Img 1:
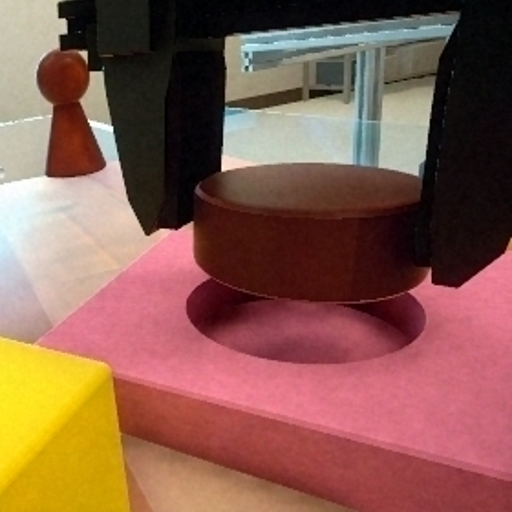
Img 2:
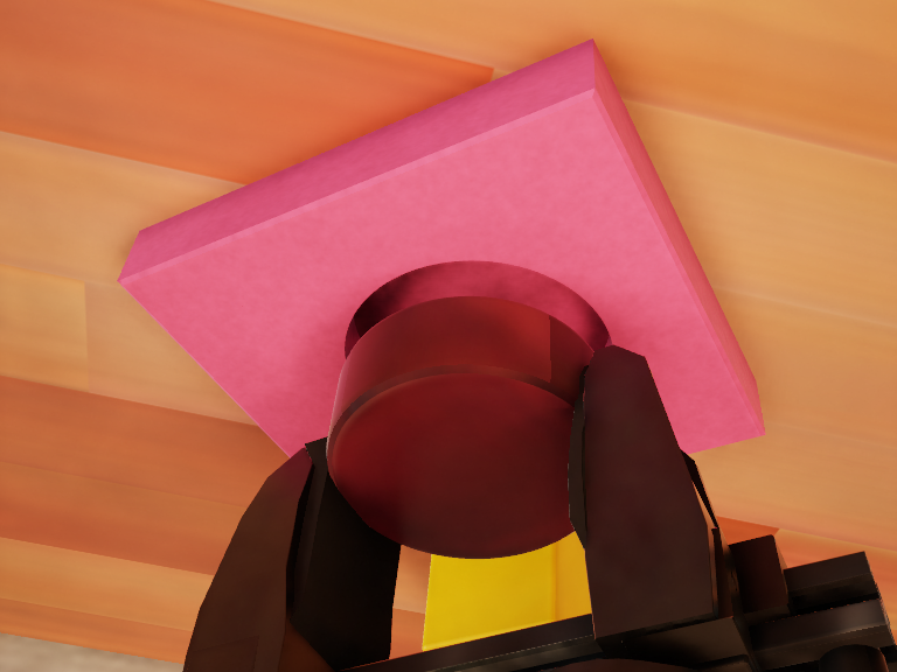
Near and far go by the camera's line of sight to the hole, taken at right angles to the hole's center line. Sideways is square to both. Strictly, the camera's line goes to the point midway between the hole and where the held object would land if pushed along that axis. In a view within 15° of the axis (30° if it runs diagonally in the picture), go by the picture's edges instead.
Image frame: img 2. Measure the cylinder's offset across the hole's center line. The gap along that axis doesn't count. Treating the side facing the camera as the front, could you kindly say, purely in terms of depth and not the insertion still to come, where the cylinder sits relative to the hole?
In front of it
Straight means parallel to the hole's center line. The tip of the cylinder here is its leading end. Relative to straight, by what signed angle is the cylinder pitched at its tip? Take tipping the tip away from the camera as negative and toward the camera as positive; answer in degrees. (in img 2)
-4°
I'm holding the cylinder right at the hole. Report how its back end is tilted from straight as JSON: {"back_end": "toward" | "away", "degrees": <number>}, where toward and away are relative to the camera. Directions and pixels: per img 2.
{"back_end": "toward", "degrees": 4}
